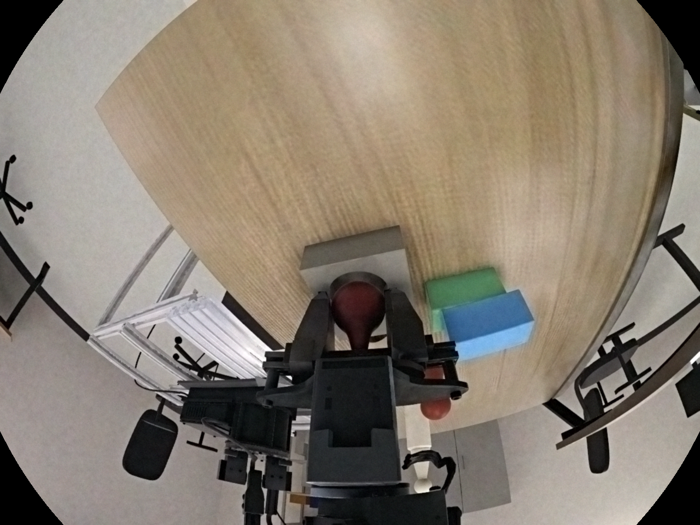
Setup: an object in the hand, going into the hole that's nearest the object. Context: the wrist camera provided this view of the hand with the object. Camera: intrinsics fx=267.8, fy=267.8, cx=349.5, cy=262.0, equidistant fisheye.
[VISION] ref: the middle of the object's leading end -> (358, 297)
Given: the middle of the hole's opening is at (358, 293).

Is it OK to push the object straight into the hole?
Not yet. Tilt the object's rear end 3° away from the viewer, pivoting on its leading end. Then push it straight in.

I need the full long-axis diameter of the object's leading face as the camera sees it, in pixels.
47

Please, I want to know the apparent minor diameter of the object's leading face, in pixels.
33

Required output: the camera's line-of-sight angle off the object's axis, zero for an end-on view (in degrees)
45

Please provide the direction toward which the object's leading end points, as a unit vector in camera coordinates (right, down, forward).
[0.00, -0.61, 0.79]

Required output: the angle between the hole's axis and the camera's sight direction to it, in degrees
48

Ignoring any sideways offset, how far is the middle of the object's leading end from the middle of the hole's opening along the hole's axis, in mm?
5 mm

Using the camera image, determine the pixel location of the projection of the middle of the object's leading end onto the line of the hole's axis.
(358, 299)

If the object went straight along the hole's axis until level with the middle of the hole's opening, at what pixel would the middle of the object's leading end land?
(358, 291)

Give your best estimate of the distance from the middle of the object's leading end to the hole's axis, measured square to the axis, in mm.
2
